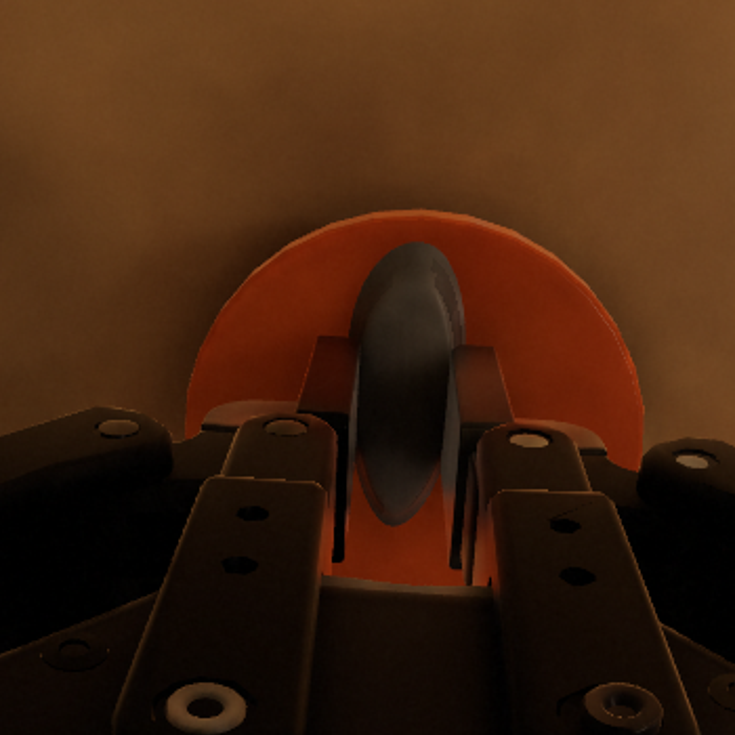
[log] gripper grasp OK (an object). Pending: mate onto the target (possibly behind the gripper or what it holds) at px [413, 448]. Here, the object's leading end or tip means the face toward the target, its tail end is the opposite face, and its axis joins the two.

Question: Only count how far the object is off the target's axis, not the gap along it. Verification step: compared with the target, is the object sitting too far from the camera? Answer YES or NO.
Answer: NO

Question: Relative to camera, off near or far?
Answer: Near

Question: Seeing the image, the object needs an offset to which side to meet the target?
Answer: The right

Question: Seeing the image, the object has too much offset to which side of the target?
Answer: The left

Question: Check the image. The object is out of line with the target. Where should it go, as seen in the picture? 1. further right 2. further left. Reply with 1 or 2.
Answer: 1
